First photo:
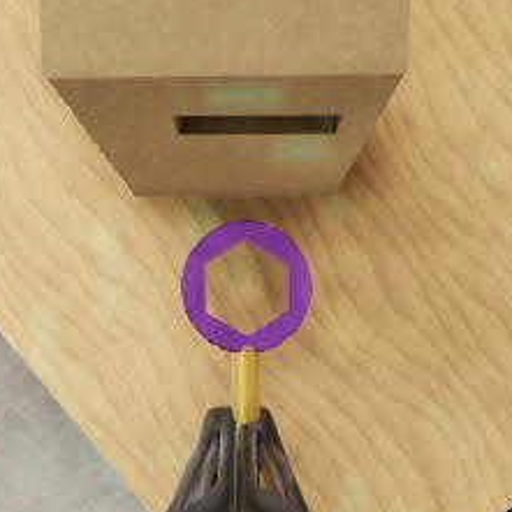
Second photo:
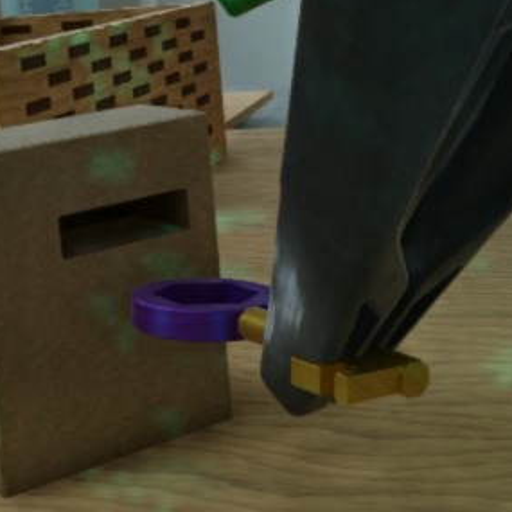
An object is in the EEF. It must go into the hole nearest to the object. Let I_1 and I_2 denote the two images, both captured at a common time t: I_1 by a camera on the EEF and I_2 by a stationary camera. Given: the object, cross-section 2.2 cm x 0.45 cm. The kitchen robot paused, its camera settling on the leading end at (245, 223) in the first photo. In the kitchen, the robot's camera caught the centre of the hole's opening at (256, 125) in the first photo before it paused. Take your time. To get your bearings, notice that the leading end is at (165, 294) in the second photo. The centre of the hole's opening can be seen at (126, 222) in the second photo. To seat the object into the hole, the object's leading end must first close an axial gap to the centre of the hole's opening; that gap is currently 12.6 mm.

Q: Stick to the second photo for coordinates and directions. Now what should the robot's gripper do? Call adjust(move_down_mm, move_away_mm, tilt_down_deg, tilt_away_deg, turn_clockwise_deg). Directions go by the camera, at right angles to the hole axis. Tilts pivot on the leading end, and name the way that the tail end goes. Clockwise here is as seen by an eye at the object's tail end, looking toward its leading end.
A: adjust(-8.8, -2.9, 1, 0, -7)
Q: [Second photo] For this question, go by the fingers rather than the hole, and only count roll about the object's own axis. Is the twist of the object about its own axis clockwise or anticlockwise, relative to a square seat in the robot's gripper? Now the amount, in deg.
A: 7.0° clockwise
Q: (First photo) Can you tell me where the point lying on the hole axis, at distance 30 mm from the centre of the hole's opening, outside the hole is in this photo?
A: (254, 325)
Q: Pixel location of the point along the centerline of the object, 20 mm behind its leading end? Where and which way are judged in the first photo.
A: (245, 342)
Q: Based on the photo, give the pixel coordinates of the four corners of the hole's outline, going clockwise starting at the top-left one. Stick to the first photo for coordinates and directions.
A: (172, 116), (343, 114), (335, 133), (178, 134)
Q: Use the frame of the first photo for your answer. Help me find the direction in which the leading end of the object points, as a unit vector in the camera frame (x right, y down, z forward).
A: [0.00, -1.00, -0.06]
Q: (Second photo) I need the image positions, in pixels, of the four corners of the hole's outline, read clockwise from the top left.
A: (57, 216), (186, 187), (190, 228), (62, 260)
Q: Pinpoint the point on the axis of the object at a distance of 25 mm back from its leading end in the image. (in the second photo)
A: (265, 328)
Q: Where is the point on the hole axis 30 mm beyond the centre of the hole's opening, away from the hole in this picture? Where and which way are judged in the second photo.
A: (235, 254)
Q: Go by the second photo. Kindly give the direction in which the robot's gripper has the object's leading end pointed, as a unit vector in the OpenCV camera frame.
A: [-0.53, -0.09, 0.85]
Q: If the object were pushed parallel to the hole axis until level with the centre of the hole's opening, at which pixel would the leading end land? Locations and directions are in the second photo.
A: (123, 278)
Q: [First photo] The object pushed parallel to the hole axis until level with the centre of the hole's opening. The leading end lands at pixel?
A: (246, 147)
